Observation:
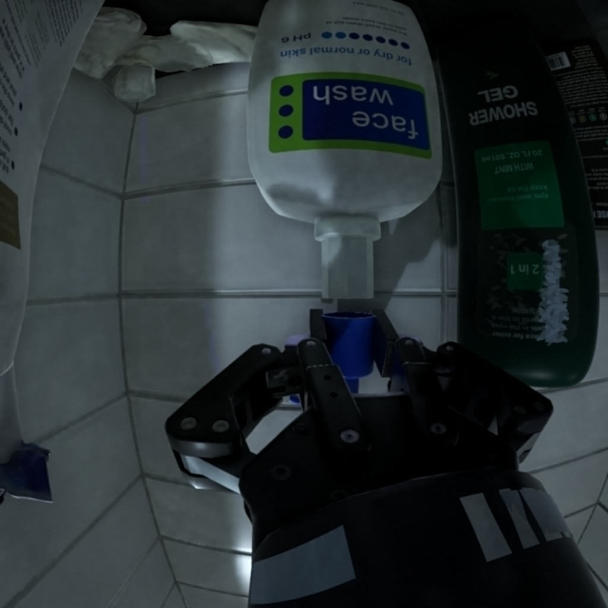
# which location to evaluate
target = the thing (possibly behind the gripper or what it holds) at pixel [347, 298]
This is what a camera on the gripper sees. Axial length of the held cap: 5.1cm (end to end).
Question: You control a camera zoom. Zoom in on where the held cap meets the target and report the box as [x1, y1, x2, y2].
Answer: [270, 270, 410, 410]
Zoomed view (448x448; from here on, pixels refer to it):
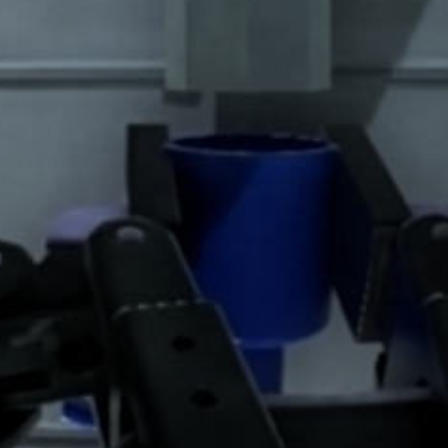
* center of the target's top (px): (248, 89)
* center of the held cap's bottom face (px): (249, 142)
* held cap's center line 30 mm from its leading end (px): (245, 317)
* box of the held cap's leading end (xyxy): [160, 133, 339, 154]
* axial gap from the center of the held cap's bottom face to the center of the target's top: 9 mm
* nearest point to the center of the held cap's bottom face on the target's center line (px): (248, 150)
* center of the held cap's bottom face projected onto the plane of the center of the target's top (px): (250, 86)
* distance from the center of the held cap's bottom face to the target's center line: 13 mm
